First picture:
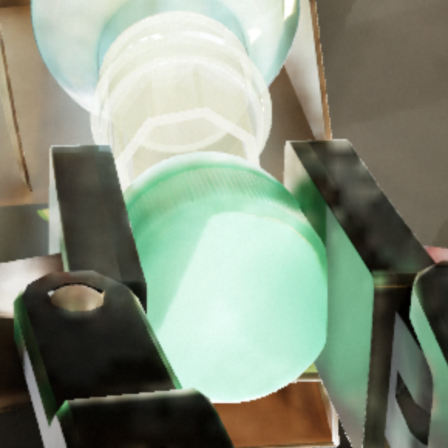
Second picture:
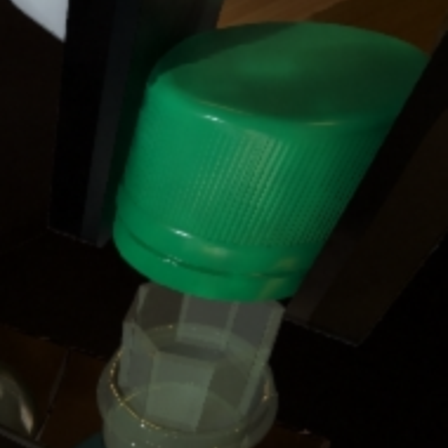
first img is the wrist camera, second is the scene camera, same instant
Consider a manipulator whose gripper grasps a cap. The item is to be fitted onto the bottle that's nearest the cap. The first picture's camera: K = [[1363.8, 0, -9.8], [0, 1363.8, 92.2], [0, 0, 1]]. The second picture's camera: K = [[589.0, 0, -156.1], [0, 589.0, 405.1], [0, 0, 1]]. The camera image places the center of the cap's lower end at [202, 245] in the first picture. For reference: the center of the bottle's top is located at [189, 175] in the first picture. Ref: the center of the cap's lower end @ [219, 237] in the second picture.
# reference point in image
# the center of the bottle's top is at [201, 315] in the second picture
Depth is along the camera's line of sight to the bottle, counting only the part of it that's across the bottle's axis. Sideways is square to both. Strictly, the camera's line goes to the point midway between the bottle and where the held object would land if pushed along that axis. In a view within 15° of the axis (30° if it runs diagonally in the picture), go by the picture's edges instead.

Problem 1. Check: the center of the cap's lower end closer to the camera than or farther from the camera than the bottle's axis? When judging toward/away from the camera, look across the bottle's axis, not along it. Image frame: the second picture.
closer
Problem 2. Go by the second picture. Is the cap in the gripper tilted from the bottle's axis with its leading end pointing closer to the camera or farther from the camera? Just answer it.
closer
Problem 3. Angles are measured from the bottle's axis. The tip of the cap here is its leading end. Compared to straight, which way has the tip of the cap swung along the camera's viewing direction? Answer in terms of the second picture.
Toward the camera
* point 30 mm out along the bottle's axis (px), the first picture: [206, 291]
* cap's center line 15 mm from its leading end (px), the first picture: [222, 290]
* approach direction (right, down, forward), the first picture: [0.07, -0.39, 0.92]
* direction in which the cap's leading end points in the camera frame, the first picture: [-0.01, -0.23, 0.97]
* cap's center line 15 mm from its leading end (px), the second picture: [270, 113]
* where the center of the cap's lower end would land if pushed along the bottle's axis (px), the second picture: [198, 325]
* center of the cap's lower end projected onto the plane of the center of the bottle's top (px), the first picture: [193, 186]
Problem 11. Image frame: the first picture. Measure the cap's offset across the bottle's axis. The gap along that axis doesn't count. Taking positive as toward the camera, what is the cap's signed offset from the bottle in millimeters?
-1.9 mm
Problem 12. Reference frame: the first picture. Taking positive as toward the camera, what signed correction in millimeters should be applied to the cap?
+1.9 mm
